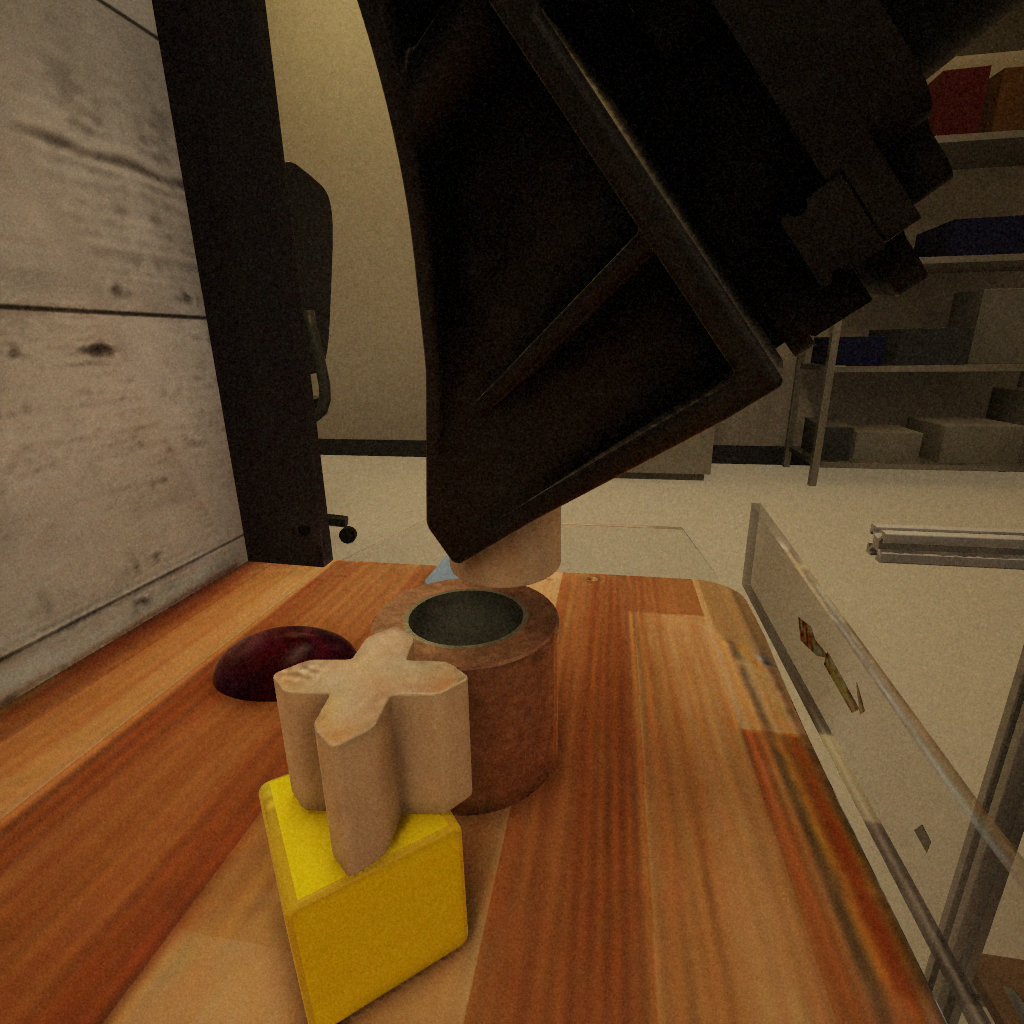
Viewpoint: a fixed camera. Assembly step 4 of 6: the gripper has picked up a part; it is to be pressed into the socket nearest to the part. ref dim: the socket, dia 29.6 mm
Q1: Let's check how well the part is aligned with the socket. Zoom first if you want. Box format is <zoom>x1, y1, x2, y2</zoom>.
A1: <zoom>340, 410, 670, 740</zoom>
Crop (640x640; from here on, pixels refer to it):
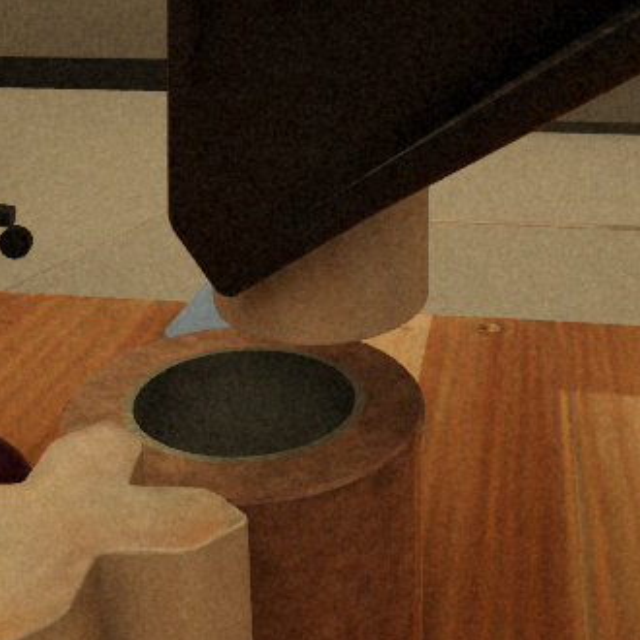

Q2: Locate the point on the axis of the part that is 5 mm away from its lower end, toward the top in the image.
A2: (319, 259)

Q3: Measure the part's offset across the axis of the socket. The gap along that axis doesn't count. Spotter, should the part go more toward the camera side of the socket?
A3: Yes

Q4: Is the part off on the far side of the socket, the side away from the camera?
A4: Yes

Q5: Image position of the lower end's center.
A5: (321, 294)

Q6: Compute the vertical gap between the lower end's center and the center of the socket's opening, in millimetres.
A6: 14.1

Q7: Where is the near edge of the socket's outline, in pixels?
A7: (242, 456)

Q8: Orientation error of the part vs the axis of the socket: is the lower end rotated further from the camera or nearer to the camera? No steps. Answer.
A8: further

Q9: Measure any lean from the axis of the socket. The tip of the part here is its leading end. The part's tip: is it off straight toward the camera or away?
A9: Away, by 4°.

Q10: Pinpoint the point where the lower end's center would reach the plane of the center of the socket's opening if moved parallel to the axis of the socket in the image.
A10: (323, 390)

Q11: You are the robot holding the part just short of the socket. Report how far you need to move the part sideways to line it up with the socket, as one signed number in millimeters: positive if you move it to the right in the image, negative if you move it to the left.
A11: -10.6 mm

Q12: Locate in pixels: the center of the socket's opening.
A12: (244, 398)

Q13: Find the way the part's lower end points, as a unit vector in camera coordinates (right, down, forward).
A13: [0.03, 0.93, 0.36]
